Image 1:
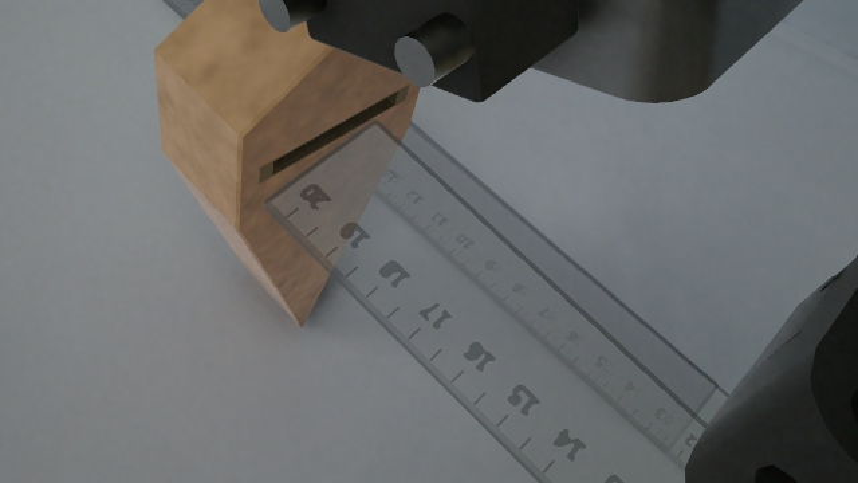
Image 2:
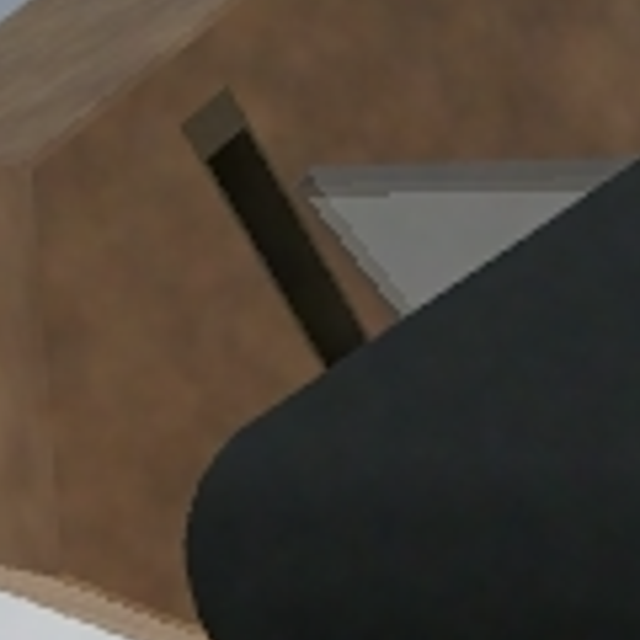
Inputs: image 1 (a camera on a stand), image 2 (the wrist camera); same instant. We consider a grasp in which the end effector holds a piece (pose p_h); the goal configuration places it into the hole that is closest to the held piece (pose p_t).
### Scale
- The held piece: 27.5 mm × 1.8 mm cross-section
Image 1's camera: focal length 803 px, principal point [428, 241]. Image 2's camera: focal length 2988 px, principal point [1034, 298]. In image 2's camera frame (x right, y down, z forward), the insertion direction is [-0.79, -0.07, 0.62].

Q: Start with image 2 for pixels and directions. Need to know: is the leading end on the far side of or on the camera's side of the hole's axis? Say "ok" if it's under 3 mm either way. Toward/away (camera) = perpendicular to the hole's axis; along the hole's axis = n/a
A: far side
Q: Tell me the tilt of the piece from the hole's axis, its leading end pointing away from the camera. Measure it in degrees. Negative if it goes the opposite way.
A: -0.4
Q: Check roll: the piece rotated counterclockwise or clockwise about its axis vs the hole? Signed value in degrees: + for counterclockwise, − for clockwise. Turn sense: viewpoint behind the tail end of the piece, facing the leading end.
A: 7.8
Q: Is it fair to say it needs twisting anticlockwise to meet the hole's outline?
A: No
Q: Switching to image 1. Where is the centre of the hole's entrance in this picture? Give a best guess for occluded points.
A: [338, 131]
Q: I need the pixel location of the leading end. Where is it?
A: [321, 160]
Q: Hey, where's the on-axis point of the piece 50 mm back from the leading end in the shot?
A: [523, 354]
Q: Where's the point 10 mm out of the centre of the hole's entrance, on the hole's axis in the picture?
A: [375, 167]
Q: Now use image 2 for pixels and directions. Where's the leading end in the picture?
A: [411, 323]
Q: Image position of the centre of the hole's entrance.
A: [330, 325]
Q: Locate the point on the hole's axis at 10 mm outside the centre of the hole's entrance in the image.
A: [430, 336]
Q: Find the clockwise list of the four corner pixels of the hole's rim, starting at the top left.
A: [205, 160], [245, 126], [445, 476], [410, 512]
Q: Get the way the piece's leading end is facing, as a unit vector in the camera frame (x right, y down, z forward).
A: [-0.79, -0.01, 0.61]
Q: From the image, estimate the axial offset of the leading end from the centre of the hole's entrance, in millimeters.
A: 1 mm
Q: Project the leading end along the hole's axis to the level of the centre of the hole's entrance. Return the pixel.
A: [405, 323]
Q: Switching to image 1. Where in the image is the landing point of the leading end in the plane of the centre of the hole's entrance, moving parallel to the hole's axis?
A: [319, 158]
